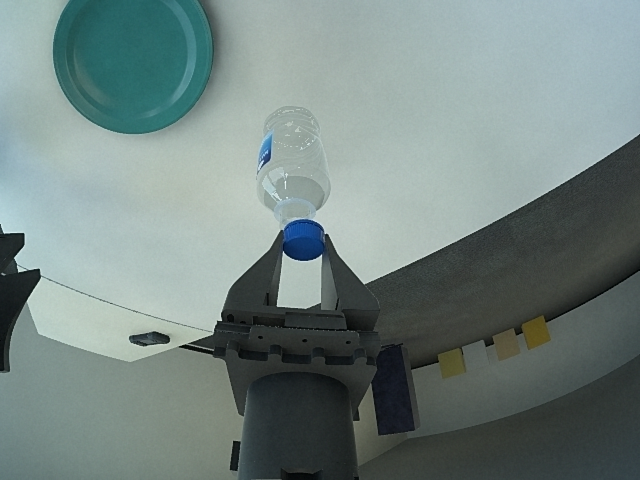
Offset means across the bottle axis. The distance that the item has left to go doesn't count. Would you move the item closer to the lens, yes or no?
Yes
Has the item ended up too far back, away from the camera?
Yes
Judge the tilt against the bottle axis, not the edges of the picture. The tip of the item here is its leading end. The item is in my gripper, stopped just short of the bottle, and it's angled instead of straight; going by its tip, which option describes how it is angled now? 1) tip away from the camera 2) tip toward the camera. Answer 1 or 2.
1
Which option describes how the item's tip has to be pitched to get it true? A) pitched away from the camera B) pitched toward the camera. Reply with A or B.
B
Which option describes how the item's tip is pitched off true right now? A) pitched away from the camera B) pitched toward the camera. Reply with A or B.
A
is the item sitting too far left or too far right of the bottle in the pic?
too far right
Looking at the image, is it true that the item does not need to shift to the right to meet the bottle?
Yes
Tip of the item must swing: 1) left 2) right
1
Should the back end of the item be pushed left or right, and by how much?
Right, 4°
